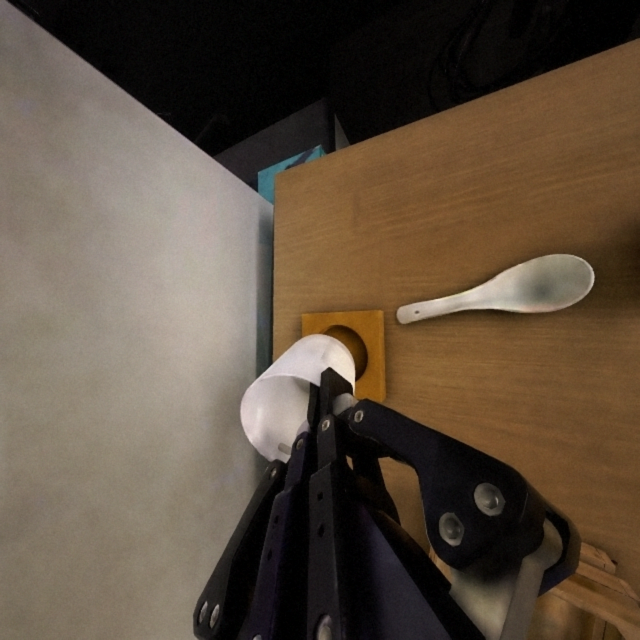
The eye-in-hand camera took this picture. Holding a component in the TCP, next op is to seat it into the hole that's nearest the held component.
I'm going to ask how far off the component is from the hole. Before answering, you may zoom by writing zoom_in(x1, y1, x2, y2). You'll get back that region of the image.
zoom_in(240, 290, 430, 480)
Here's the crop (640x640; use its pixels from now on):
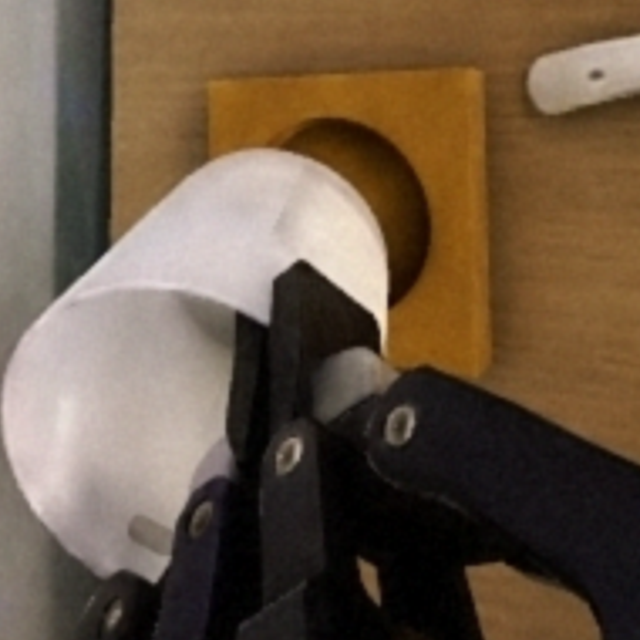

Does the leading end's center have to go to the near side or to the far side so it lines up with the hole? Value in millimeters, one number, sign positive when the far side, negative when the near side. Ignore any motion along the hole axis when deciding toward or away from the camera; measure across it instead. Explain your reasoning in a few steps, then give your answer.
Leading end at (273, 254), hole at (330, 219)
Gap along the axis ≈ 38.9 mm
Pushed straight in, it lands at (327, 237)
Its miss has a component of 7.7 px to the far side
Scale that way ≈ 2.78 px/mm
Offset = 7.7 / 2.78 = 2.8 mm
Answer: -2.8

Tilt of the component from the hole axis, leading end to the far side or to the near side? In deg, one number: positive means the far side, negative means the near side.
+8

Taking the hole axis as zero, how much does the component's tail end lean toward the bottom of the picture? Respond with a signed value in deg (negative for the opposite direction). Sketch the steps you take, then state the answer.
Leading end at (273, 254)
50 mm back along its center line: (226, 354)
If it were straight, that would be at (173, 285)
The difference has a component of 80.6 px toward the bottom of the picture
At about 4.52 px/mm, that's 80.6 / 4.52 = 17.8 mm
Its tail end leans asin(17.8 / 50) = 21° that way, so its leading end points toward the top of the picture
Answer: +21
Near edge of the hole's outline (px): (426, 190)
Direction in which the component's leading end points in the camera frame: [0.21, -0.27, 0.94]
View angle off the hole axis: 24°
